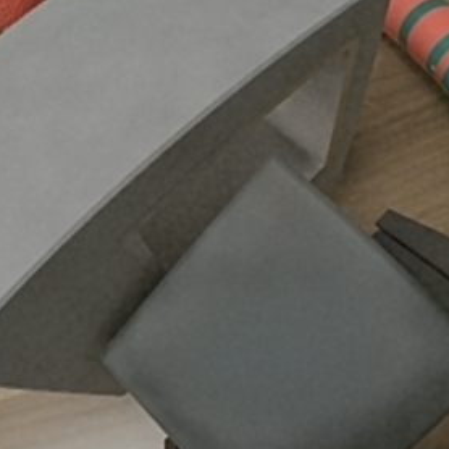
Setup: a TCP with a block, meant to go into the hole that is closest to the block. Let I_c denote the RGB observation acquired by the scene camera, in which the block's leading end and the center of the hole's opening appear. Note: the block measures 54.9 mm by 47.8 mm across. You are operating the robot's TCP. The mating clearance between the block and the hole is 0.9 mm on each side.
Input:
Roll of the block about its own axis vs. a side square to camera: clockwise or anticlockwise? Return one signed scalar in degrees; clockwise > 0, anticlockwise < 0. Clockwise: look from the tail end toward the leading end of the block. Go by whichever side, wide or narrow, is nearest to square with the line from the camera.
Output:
-12
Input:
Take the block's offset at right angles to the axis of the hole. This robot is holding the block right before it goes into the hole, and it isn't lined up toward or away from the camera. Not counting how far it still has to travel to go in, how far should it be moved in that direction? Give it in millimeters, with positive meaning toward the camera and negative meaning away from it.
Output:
+6.6 mm
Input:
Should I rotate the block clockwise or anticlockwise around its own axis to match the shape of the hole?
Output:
Clockwise
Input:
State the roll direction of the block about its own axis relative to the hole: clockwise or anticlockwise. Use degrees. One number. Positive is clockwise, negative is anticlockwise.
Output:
-20
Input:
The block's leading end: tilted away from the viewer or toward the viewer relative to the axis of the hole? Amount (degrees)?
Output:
Toward, 1°
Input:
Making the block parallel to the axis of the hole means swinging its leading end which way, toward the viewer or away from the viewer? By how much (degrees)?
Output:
Away, 1°
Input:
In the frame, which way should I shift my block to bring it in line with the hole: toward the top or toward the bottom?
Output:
top
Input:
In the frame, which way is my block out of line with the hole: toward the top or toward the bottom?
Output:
bottom
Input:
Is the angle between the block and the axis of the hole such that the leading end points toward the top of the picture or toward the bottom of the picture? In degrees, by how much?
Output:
Up, 1°
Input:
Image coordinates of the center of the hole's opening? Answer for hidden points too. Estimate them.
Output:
(259, 187)
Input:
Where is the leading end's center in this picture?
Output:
(217, 264)
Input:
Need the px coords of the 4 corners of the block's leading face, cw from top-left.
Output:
(272, 149), (306, 197), (184, 332), (95, 356)
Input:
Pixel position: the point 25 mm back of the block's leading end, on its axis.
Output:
(291, 338)
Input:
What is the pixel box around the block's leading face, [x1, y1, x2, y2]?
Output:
[95, 149, 306, 356]
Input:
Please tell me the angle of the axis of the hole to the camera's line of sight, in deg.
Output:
71°
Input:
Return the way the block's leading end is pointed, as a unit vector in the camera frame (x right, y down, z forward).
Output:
[-0.69, -0.68, 0.25]
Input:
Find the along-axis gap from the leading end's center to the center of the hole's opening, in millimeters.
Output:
2.7 mm
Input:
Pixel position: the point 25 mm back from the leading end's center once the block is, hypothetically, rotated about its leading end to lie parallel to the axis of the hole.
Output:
(293, 336)
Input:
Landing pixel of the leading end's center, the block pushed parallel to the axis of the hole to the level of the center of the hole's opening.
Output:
(209, 257)
